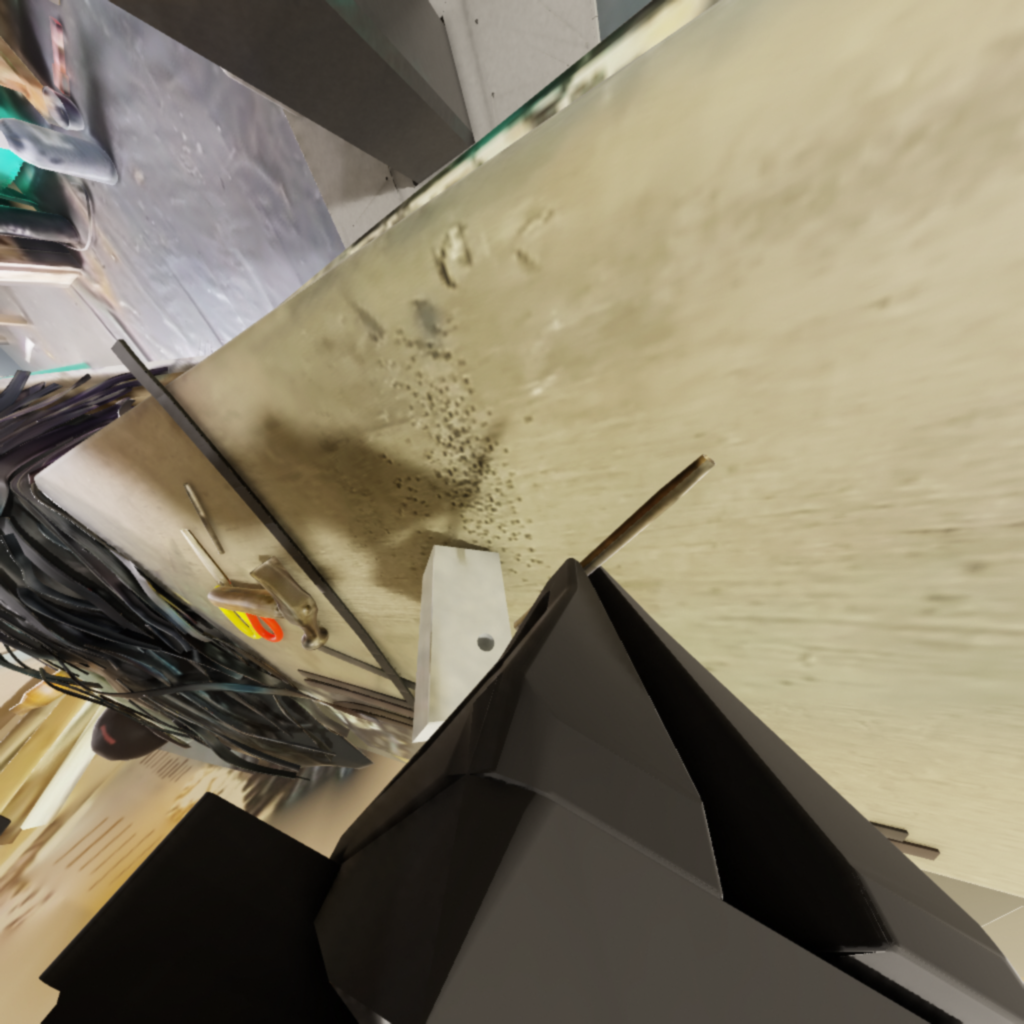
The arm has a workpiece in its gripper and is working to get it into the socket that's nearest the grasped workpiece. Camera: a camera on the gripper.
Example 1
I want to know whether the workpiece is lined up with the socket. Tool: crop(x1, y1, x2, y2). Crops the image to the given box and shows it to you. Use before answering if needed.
crop(460, 600, 560, 700)
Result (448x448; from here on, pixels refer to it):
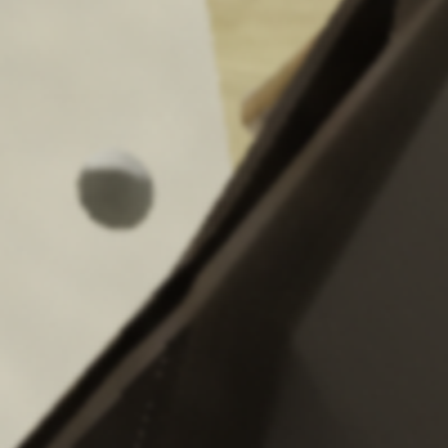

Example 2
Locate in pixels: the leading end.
[261, 120]

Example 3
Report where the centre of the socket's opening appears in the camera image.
[116, 188]

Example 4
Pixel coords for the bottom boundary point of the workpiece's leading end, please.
[260, 148]

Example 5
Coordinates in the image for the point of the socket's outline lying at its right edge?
[154, 195]

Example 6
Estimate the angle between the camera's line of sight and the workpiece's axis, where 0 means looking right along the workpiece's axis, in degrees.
34°

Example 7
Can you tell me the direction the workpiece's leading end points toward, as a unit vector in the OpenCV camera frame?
[-0.42, 0.63, 0.65]

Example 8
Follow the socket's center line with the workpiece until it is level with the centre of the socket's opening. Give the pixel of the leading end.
[148, 247]

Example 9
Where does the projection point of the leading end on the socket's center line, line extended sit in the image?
[221, 55]

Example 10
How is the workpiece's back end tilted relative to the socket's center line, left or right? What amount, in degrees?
Can't tell exactly from this view: somewhere between 22° left and 20° right. A closer look or another angle would help.

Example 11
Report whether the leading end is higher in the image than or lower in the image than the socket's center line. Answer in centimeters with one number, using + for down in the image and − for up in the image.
0.58

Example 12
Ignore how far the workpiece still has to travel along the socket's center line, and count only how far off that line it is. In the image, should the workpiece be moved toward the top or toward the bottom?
Top

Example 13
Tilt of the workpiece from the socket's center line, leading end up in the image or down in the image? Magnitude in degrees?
Unclear from this view: probably between 28° up and 14° down. A closer look or another angle would help.

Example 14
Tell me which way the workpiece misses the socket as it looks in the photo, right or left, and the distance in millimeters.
Right, 4.1 millimeters

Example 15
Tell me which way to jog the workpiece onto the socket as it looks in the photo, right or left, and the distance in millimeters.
Left, 4.1 millimeters

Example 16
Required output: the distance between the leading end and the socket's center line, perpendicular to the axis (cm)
0.71 cm
